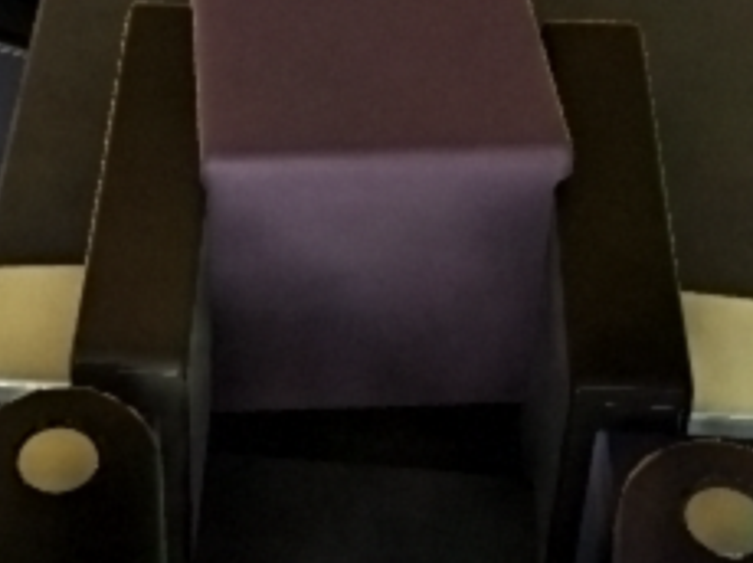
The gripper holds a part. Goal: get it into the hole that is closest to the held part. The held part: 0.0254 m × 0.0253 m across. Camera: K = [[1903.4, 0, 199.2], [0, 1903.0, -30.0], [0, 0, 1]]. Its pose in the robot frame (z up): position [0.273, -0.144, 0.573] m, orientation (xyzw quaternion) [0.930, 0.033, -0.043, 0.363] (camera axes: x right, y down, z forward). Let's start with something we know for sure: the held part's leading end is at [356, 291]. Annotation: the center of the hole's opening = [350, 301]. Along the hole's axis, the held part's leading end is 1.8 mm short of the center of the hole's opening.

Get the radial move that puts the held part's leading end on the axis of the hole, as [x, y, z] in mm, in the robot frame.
[-0.4, 0.0, -0.3]
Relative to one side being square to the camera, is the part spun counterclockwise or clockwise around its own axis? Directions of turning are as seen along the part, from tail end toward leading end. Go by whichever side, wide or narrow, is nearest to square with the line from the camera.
Counterclockwise
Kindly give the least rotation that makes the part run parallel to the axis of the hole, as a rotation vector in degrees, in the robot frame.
[7, 0, -1]
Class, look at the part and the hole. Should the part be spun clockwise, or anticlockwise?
clockwise
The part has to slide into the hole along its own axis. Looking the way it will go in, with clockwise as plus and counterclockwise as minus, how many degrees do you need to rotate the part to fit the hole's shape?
+8°
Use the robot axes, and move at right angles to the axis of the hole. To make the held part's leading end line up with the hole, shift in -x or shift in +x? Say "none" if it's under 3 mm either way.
none
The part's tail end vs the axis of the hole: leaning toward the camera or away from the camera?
Away
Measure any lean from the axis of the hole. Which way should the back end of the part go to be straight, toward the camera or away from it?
Toward the camera, by 7°.
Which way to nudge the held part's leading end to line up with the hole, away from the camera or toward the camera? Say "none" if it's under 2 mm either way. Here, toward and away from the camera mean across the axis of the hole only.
none
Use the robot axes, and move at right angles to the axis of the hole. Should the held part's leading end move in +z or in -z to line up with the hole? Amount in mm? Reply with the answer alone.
0 mm
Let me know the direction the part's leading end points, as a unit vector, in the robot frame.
[0.05, -0.99, 0.12]
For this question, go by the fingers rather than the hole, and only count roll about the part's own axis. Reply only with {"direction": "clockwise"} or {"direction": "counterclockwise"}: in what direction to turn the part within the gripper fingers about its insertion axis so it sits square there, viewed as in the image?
{"direction": "clockwise"}
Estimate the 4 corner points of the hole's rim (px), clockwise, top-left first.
[183, 150], [534, 174], [546, 479], [141, 446]
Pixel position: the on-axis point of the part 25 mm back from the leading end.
[370, 46]
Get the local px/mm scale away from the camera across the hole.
9.9
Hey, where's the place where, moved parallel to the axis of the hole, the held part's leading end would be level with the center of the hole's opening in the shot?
[355, 305]
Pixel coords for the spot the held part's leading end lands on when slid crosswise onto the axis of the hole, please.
[351, 287]
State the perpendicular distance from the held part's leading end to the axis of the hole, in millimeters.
1 mm
